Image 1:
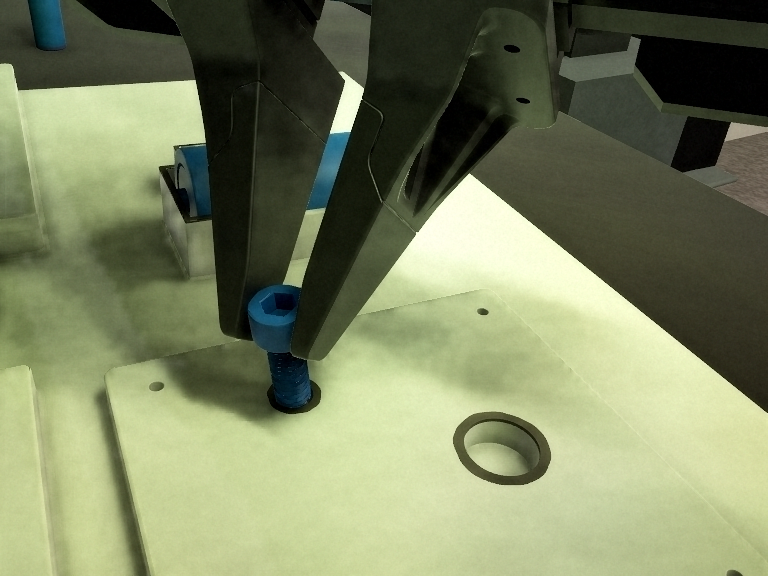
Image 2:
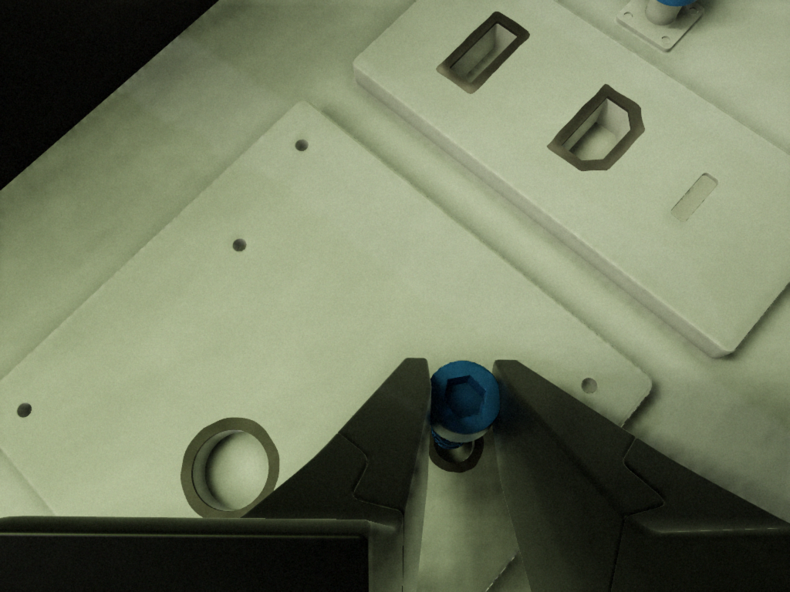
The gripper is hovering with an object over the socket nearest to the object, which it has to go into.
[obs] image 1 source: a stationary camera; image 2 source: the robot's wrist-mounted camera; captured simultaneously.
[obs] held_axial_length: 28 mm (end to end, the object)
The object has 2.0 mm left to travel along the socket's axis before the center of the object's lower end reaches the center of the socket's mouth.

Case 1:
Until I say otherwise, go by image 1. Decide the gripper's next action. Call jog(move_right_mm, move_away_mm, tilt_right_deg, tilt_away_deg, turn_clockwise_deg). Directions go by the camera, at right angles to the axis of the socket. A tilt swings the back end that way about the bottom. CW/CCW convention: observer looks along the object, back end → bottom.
jog(0.3, 2.6, 7, 5, 0)

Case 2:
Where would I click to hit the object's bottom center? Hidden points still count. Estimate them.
[293, 395]

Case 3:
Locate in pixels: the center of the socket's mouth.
[294, 394]

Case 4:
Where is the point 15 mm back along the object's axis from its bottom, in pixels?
[285, 349]

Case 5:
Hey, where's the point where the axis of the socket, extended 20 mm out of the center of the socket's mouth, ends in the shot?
[296, 326]

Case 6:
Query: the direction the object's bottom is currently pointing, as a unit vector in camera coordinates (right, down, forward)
[0.02, 0.76, 0.64]

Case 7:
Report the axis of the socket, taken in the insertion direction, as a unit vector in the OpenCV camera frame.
[-0.09, 0.82, 0.56]

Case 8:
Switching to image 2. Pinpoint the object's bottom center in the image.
[449, 429]

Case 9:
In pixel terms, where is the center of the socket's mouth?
[454, 441]

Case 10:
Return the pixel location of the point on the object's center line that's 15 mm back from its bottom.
[456, 413]

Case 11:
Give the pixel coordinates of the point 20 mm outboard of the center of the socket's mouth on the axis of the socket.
[457, 436]

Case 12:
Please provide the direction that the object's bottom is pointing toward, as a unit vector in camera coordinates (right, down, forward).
[0.00, 0.41, 0.91]

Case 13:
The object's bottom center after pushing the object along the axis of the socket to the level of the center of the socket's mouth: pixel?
[449, 430]

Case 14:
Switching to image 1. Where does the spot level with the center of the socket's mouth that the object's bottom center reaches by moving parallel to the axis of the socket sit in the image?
[293, 401]
